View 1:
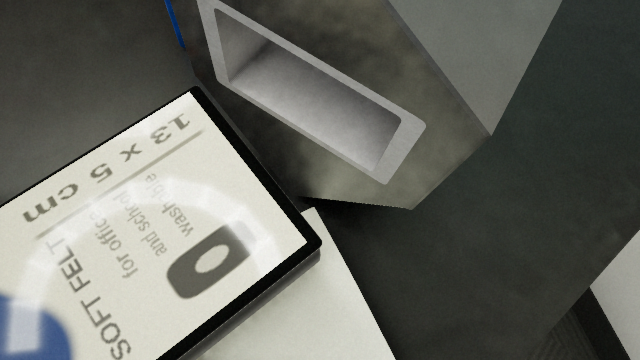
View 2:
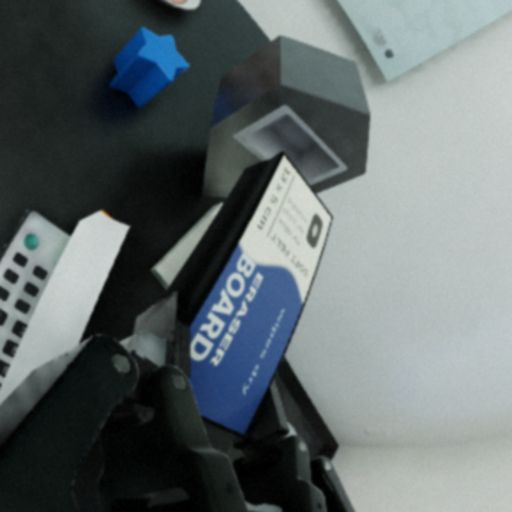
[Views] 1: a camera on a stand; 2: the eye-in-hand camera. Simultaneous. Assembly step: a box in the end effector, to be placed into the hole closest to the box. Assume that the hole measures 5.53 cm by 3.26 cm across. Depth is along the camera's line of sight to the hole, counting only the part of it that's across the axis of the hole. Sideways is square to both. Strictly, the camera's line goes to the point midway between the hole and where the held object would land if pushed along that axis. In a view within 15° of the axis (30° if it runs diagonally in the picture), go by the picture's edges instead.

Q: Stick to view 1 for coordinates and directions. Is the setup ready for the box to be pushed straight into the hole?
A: Not yet. Tilt the box's tail end 16.6° right and 10.8° closer to the camera, pivoting on its leading end. Move the box 5.3 mm left and 3.7 mm closer to the camera. Then push it straight in.

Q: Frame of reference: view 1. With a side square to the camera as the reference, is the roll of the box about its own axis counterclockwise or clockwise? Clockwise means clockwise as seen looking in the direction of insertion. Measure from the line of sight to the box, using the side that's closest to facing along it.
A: counterclockwise

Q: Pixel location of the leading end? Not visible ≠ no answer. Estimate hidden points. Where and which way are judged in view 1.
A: x=264, y=176

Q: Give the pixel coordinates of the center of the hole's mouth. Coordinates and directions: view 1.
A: x=301, y=98

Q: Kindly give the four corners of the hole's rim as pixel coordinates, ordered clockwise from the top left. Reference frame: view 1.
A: x=213, y=6, x=403, y=119, x=372, y=172, x=228, y=83

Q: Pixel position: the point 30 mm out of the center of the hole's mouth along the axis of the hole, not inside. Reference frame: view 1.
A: x=235, y=179

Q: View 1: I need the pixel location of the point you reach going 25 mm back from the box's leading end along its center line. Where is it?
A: x=184, y=232

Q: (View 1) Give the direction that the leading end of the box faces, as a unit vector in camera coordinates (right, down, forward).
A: [0.79, -0.58, 0.21]

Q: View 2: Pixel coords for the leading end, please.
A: x=290, y=192

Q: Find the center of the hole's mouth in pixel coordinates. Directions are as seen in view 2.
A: x=293, y=153

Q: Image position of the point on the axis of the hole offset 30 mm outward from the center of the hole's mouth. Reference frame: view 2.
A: x=293, y=195

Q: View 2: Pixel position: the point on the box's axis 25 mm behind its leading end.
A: x=276, y=224

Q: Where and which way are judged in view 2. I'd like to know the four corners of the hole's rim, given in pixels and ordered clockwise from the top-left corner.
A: x=242, y=139, x=287, y=113, x=340, y=166, x=298, y=184

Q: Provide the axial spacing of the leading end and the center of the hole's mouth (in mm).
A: 23.6

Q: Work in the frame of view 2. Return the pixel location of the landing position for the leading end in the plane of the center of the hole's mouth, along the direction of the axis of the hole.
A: x=290, y=160

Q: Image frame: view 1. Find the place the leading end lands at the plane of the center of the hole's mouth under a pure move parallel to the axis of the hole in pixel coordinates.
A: x=312, y=115

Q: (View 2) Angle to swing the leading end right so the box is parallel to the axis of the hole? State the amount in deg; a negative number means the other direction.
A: -15.4

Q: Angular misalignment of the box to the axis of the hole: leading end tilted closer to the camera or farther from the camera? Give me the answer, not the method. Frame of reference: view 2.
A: farther

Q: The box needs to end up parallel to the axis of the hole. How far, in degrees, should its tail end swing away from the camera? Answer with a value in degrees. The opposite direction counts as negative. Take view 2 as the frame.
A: 12.4
